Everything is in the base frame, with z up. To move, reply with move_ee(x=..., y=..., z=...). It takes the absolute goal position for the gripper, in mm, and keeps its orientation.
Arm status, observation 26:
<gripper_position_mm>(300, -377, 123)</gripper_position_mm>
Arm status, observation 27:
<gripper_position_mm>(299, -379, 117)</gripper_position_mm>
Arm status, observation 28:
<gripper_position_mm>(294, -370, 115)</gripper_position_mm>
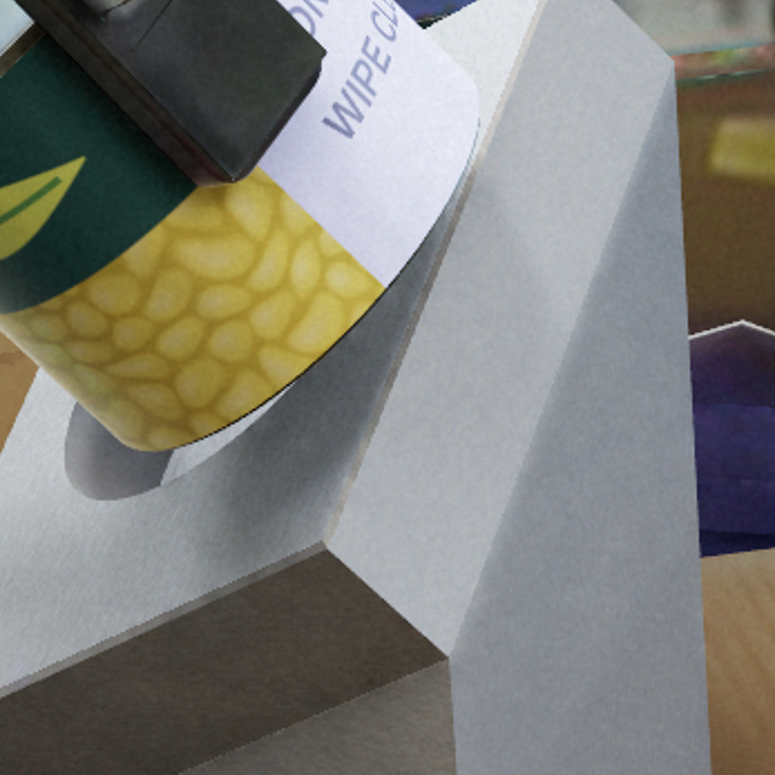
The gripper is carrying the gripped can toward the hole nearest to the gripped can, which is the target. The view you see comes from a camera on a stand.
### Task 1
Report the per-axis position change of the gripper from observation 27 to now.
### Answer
(-5, 9, -2)
